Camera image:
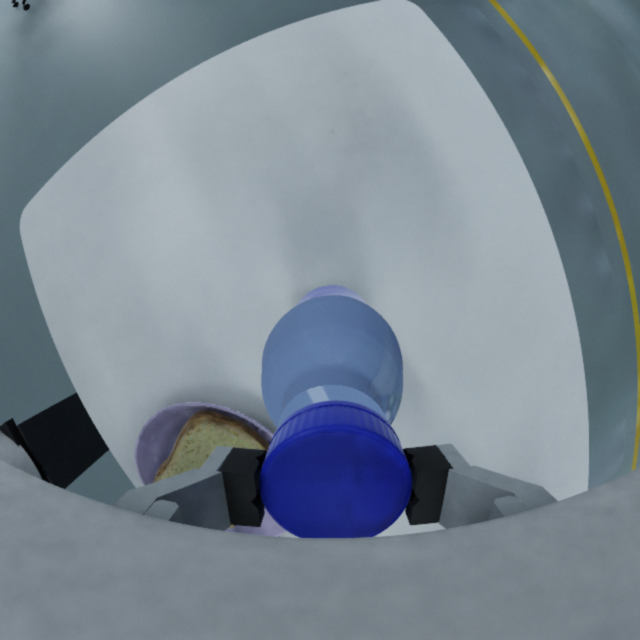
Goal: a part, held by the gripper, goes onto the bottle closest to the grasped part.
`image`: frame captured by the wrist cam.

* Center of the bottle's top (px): [334, 435]
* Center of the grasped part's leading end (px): [335, 461]
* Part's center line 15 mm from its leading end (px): [335, 488]
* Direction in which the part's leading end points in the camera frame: [0.04, -0.06, 1.00]
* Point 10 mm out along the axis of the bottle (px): [334, 453]
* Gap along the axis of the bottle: 4.5 mm
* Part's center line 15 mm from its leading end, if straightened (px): [335, 492]
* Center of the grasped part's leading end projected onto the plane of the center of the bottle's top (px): [334, 453]
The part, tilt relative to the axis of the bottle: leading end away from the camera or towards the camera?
Away
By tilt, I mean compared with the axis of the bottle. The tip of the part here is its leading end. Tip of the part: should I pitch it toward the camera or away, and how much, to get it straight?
Toward, 5°
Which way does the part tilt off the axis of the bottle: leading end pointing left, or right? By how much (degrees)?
Right, 1°
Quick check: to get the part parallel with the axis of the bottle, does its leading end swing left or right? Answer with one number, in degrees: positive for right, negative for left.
-1
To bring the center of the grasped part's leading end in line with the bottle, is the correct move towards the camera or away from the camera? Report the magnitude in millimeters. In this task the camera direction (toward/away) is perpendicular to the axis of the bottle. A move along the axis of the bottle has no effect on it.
Towards, 6.7 mm
